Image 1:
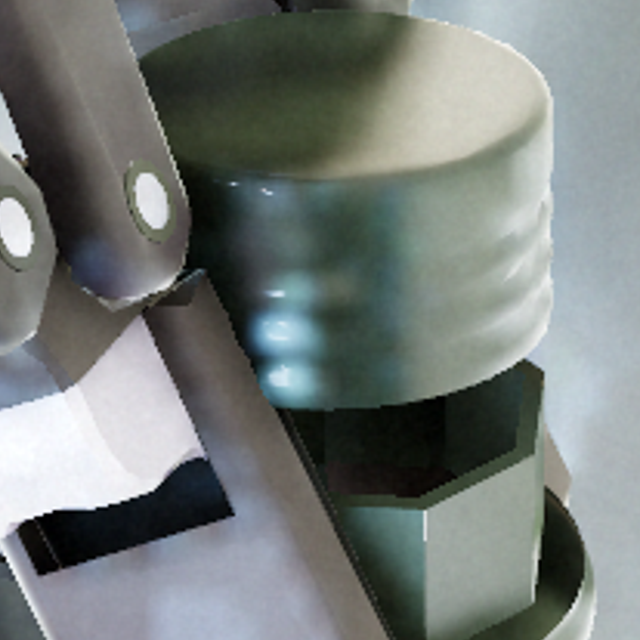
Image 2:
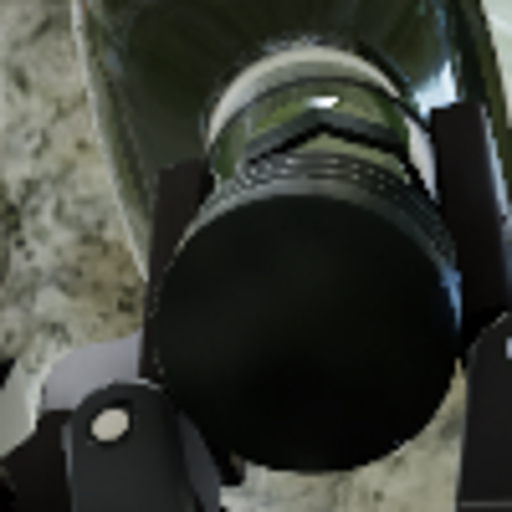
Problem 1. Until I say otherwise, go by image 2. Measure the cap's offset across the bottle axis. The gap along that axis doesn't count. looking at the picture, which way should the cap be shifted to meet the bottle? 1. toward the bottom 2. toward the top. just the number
2
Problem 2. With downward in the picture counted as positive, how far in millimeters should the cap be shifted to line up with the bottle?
-4.4 mm
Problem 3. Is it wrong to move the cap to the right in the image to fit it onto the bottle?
No
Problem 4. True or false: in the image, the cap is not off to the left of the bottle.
False
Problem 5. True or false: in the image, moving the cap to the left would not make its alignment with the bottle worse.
False
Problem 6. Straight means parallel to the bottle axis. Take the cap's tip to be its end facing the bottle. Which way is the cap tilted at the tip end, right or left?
Right
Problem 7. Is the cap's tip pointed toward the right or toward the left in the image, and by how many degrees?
Toward the right, 8°
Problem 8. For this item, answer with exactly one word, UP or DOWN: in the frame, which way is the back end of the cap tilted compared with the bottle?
DOWN
